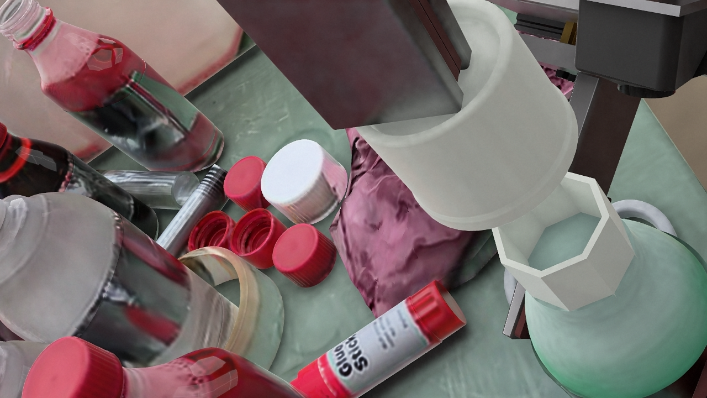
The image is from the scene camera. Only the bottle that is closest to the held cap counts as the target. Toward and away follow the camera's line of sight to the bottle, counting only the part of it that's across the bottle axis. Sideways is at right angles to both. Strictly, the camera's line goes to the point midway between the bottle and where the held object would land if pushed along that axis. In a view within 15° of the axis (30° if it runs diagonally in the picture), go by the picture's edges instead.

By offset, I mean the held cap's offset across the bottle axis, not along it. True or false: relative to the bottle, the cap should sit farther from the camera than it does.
True

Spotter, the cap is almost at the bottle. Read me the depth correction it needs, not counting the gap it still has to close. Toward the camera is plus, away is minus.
-6 mm

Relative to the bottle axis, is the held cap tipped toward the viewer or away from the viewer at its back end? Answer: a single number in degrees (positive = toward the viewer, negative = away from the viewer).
-1
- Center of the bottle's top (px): [547, 221]
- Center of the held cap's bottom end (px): [495, 157]
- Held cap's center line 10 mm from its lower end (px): [470, 125]
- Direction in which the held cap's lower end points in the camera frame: [0.54, 0.51, 0.67]
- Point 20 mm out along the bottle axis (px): [508, 171]
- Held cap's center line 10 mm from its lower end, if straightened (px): [471, 126]
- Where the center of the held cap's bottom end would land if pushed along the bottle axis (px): [560, 240]
